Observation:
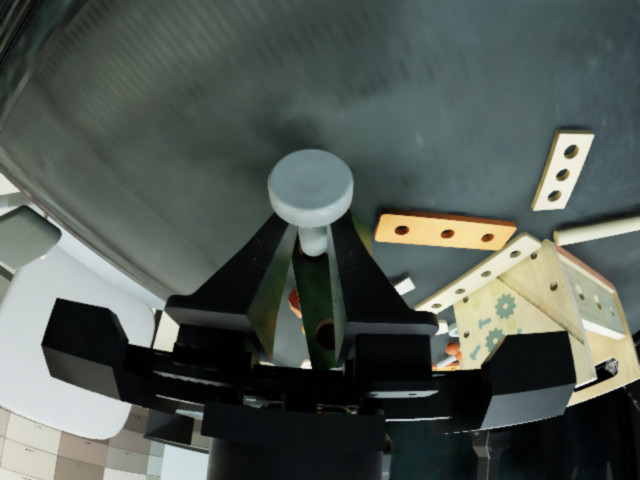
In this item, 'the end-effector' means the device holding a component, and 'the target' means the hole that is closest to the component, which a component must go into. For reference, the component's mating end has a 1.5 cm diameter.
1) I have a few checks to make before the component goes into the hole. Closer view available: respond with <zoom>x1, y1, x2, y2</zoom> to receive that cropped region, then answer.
<zoom>250, 190, 360, 300</zoom>
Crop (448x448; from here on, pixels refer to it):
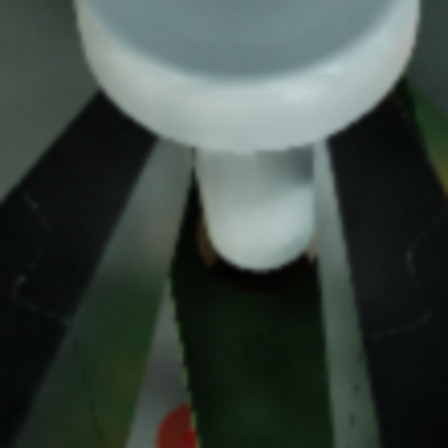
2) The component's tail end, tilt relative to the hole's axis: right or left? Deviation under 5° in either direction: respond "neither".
neither
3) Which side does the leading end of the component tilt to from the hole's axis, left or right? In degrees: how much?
0.0°
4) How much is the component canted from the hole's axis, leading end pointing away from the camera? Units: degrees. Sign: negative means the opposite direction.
-7.0
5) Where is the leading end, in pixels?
[260, 222]
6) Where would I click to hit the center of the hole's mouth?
[259, 231]
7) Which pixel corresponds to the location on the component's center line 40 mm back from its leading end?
[250, 37]
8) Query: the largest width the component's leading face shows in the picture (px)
108 px
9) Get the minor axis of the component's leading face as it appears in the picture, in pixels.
95 px
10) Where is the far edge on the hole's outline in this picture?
[255, 175]
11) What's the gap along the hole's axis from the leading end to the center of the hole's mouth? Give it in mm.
3 mm
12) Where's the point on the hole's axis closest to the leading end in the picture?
[258, 224]
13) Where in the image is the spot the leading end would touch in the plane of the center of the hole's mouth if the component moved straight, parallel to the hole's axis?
[261, 229]
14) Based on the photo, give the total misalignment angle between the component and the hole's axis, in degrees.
7.0°
